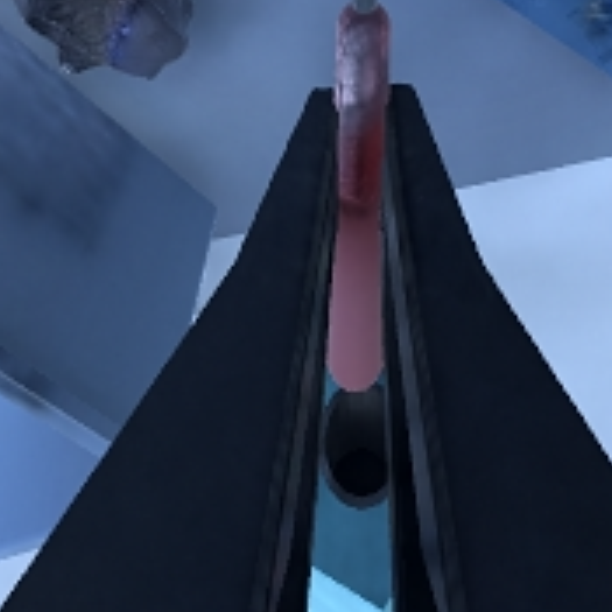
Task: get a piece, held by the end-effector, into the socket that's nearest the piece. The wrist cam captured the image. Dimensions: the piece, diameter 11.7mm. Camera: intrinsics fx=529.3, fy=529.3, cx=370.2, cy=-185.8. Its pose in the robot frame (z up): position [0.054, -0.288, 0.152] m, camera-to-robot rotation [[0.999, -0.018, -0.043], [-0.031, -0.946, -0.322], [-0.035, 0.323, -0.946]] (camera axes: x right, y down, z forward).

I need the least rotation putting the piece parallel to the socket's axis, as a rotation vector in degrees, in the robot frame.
[1, 0, 0]
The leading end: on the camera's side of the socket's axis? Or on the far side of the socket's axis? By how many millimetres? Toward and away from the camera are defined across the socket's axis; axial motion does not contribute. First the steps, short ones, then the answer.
Leading end at (355, 359), socket at (362, 438)
Gap along the axis ≈ 23.0 mm
Pushed straight in, it lands at (354, 425)
Its miss has a component of 13.2 px away from the camera
Scale that way ≈ 6.72 px/mm
Offset = 13.2 / 6.72 = 2.0 mm
=> 2.0 mm to the far side
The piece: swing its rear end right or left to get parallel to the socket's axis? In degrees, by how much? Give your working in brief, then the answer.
Leading end at (355, 359)
50 mm back along its center line: (359, 173)
If it were straight, that would be at (358, 178)
The difference has a component of 1.0 px right
At about 5.87 px/mm, that's 1.0 / 5.87 = 0.2 mm
Its rear end leans asin(0.2 / 50) = 0° that way
=> 0°
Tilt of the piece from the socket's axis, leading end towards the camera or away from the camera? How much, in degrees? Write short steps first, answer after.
If it were straight, the piece would be seen about 25° from end-on
It's seen about 26° from end-on
Its rear end leans 26 - 25 = 1° away from the camera, so its leading end points towards the camera
=> 1° towards
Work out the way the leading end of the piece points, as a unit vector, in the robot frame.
[-0.05, -1.00, 0.02]
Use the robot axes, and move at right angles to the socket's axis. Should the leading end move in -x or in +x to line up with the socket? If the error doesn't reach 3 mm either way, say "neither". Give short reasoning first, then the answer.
Move right ≈ 1.8 mm, along [1.00, -0.05, -0.03]
Move away from the camera ≈ -2.0 mm, along [-0.03, 0.00, -1.00]
x: 1.8 × 1.0 + -2.0 × -0.03 = 1.9 mm
=> neither
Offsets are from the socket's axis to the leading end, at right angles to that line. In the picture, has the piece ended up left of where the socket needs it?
Yes
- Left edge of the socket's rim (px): (324, 438)
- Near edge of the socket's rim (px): (361, 497)
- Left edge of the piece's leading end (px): (327, 359)
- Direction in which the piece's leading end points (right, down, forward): [-0.02, 0.95, 0.31]
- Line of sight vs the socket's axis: 21°
